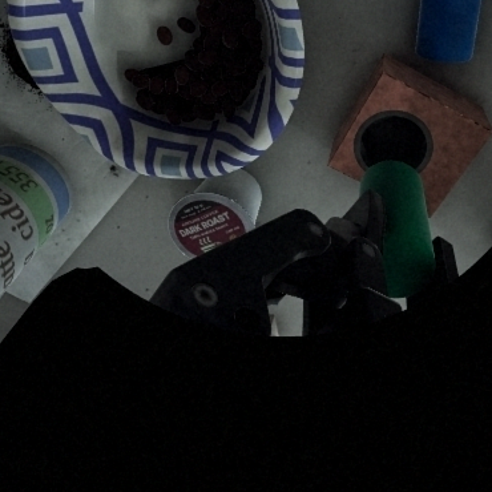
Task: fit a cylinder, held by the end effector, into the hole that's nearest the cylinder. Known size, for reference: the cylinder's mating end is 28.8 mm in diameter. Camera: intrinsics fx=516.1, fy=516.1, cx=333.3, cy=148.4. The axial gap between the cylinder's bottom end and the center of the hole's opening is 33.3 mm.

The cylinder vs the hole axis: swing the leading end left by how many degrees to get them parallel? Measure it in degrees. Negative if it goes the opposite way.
-1
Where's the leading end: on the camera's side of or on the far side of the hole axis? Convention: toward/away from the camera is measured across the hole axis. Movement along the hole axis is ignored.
Far side
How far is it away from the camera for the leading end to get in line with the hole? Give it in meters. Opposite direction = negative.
-0.0054
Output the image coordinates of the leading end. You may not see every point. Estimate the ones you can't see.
x=391, y=188
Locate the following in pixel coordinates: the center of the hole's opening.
x=393, y=147
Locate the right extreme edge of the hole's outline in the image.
x=426, y=147
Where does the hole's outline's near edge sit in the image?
x=392, y=116
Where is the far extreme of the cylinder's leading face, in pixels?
x=391, y=215
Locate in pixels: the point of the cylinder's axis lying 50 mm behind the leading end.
x=393, y=250
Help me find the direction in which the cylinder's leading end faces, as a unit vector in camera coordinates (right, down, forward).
[0.08, -0.40, 0.91]
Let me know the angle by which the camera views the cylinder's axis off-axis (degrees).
28°
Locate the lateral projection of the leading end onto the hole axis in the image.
x=393, y=177
